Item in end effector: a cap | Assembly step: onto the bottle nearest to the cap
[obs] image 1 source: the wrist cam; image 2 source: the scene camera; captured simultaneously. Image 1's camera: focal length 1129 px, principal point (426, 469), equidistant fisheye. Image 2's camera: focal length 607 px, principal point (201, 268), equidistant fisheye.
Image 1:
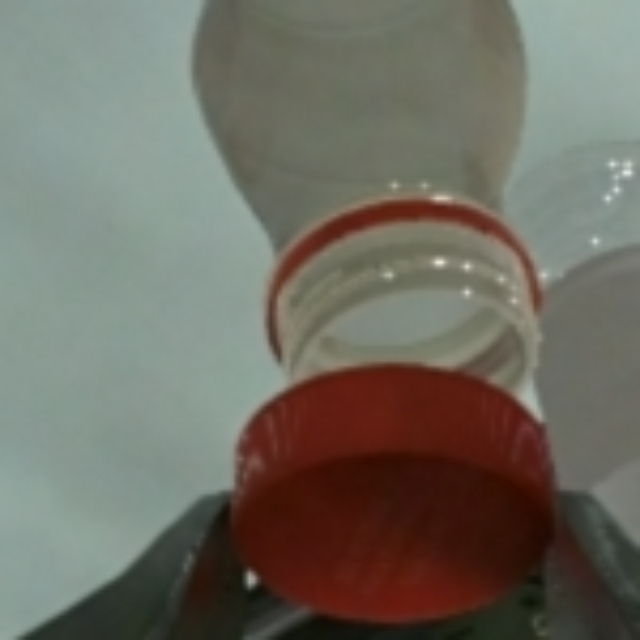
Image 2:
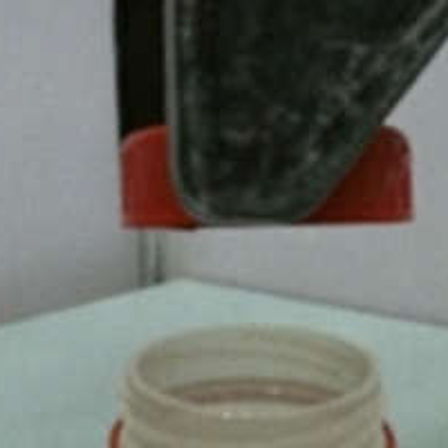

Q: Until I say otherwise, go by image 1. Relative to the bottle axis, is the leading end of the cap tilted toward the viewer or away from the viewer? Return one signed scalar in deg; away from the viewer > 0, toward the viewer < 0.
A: 1
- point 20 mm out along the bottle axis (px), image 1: (437, 494)
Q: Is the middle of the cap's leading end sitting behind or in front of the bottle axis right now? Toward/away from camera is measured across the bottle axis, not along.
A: in front
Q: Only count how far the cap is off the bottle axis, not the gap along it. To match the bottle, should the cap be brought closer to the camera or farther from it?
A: Farther
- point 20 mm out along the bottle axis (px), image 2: (255, 210)
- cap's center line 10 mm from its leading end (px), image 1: (393, 534)
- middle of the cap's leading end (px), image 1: (392, 467)
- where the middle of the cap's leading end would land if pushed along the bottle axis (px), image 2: (265, 345)
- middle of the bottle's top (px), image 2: (253, 360)
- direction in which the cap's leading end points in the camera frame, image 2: [0.03, 1.00, 0.09]
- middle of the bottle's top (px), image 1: (415, 376)
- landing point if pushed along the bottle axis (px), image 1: (375, 364)
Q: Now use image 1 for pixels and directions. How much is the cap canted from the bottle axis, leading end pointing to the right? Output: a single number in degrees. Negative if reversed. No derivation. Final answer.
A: 7
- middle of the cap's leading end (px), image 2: (267, 223)
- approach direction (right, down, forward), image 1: [-0.15, -0.80, 0.58]
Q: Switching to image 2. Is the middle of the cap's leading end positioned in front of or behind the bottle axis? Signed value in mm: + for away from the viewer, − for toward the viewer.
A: 6.3
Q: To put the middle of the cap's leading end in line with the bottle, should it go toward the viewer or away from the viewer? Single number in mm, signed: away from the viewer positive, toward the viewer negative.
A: -6.3
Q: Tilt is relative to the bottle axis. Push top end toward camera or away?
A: toward
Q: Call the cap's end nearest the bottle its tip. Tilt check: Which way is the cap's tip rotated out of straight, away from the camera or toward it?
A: The tip is rotated 7° toward the camera.
